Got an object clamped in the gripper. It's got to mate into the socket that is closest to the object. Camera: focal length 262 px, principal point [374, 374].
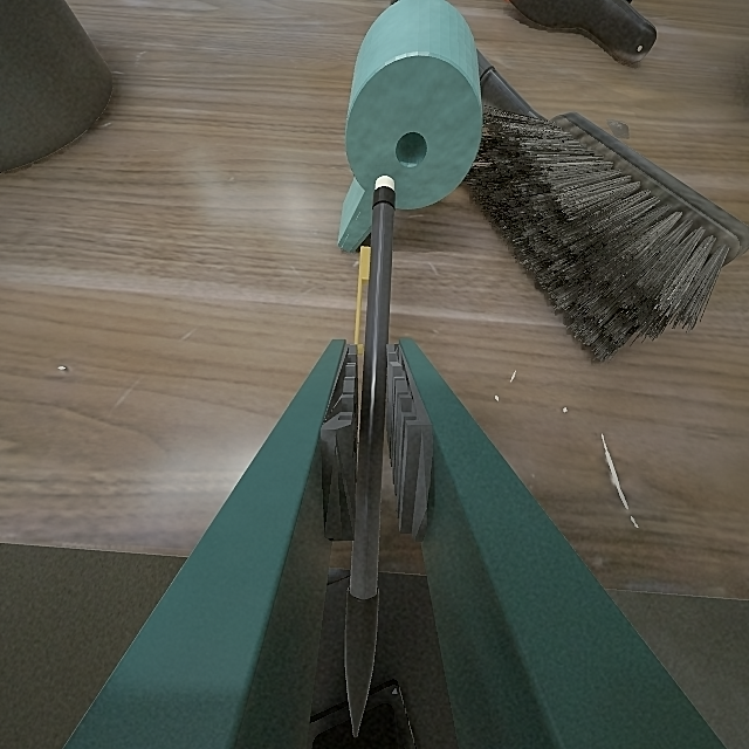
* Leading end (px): [385, 182]
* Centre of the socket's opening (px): [411, 150]
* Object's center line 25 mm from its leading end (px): [381, 252]
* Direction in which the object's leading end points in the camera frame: [0.05, -0.99, 0.14]
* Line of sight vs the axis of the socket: 32 degrees
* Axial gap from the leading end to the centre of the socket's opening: 15.8 mm
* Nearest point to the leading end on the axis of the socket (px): [409, 183]
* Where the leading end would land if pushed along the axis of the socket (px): [387, 148]

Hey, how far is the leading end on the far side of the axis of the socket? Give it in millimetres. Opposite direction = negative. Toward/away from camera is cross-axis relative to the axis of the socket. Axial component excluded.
-0.3

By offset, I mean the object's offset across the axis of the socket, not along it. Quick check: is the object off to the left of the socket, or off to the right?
It's off to the left.

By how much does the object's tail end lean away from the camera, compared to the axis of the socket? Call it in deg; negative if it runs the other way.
+9

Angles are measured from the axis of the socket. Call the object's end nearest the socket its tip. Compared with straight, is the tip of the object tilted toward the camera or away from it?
The tip is tilted 9° toward the camera.
